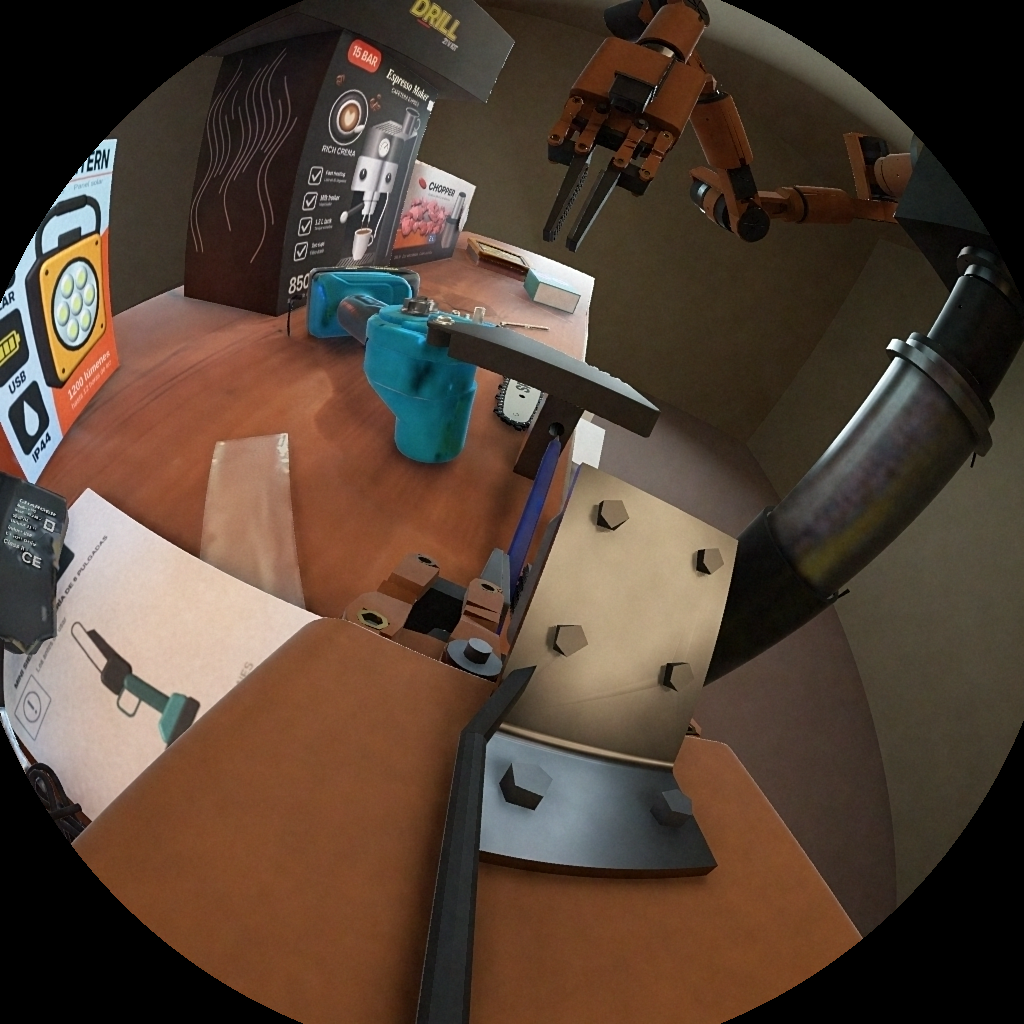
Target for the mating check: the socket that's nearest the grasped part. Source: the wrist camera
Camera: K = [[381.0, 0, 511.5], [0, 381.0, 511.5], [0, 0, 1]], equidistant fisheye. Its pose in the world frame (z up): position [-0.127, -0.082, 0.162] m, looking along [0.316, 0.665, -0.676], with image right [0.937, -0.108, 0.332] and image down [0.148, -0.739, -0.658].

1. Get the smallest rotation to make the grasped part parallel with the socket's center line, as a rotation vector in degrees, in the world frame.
[-12, 4, 1]

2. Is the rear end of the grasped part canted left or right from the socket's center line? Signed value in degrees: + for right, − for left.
-4

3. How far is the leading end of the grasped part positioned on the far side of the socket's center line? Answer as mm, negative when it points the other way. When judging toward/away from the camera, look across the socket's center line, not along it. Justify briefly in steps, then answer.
Leading end at [558, 435], socket at [556, 429]
Gap along the axis ≈ 7.6 mm
Pushed straight in, it lands at [559, 430]
Its miss has a component of 0.1 px farther from the camera
Scale that way ≈ 1.34 px/mm
Offset = 0.1 / 1.34 = 0.1 mm
Final answer: 0.1

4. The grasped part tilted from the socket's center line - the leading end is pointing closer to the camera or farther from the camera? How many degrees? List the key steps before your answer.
If it were straight, the grasped part would be seen about 30° from end-on
It's seen about 42° from end-on
Its rear end leans 42 - 30 = 12° farther from the camera, so its leading end points closer to the camera
Final answer: Closer, 12 degrees

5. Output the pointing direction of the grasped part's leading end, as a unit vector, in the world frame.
[0.32, 0.92, 0.21]

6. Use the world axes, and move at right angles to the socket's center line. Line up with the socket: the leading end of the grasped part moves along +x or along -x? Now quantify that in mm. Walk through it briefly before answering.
Move right ≈ -1.7 mm, along [0.92, -0.31, 0.24]
Move farther from the camera ≈ 0.0 mm, along [0.22, -0.08, -0.97]
x: -1.7 × 0.92 + 0.0 × 0.22 = -1.6 mm
Final answer: -x, 1.6 mm
